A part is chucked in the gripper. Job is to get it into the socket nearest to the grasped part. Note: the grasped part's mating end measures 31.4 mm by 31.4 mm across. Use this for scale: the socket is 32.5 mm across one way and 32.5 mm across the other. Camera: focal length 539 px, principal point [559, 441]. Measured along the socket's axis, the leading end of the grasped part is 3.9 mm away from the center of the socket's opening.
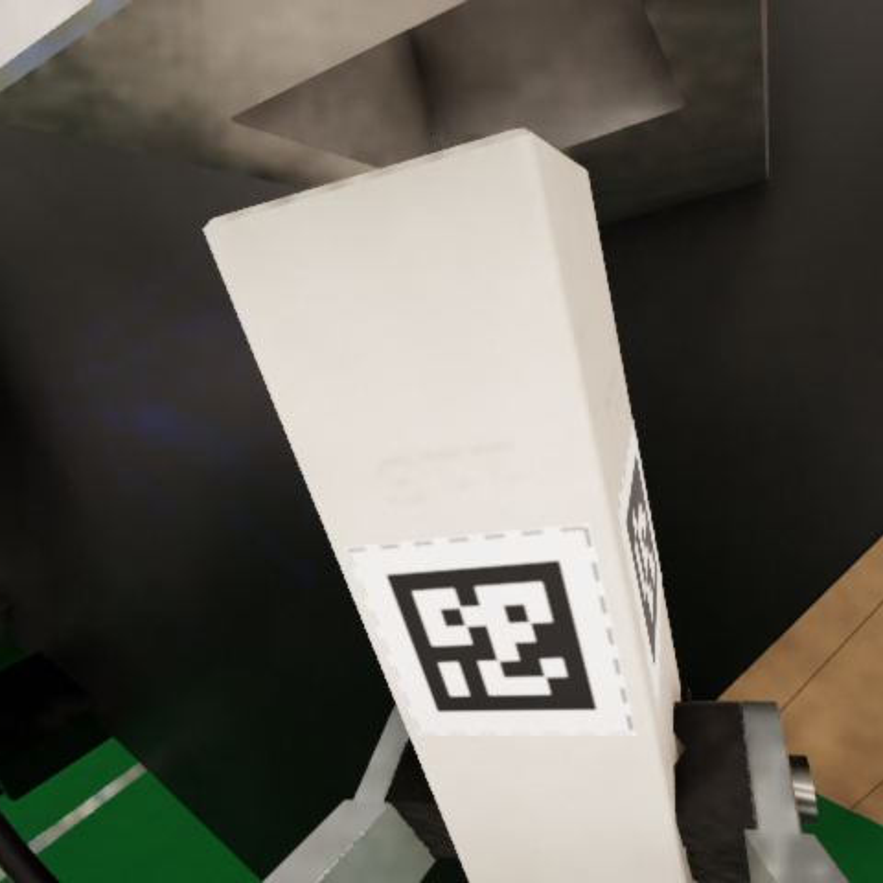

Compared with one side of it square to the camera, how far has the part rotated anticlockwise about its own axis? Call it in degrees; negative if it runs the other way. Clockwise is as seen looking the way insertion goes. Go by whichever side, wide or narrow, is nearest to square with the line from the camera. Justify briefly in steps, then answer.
Across its leading end, its midline runs from [303, 222] to [565, 149]
Square to the camera, that would run from [278, 219] to [565, 159]
So it's rolled about 22° anticlockwise
So: +22

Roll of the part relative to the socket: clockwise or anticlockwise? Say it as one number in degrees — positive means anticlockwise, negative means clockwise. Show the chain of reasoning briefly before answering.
Across its leading end, its midline runs from [303, 222] to [565, 149]
Matched to the socket, that would run from [317, 222] to [560, 147]
So it's rolled about 9° clockwise
So: -9

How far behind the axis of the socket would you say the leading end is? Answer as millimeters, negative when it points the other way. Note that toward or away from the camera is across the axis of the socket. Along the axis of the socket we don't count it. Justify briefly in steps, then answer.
Leading end at [426, 188], socket at [493, 111]
Gap along the axis ≈ 3.9 mm
Pushed straight in, it lands at [417, 150]
Its miss has a component of 24.9 px away from the viewer
Scale that way ≈ 3.91 px/mm
Offset = 24.9 / 3.91 = 6.4 mm
So: +6.4

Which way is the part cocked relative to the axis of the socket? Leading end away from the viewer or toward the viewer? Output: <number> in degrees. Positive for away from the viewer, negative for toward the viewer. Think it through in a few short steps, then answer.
If it were straight, the part would be seen about 74° from end-on
It's seen about 82° from end-on
Its tail end leans 82 - 74 = 8° away from the viewer, so its leading end points toward the viewer
So: -8

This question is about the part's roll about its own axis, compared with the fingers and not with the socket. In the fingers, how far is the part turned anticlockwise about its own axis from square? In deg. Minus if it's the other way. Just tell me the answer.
-1

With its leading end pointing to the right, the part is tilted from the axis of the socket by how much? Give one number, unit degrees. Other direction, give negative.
-2

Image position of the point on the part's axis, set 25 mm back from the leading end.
[485, 406]

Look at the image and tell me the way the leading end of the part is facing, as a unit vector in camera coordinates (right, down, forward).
[-0.21, -0.92, -0.33]

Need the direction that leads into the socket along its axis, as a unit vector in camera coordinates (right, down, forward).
[-0.19, -0.96, -0.19]

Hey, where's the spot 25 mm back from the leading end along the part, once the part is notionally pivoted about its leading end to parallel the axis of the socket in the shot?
[476, 413]
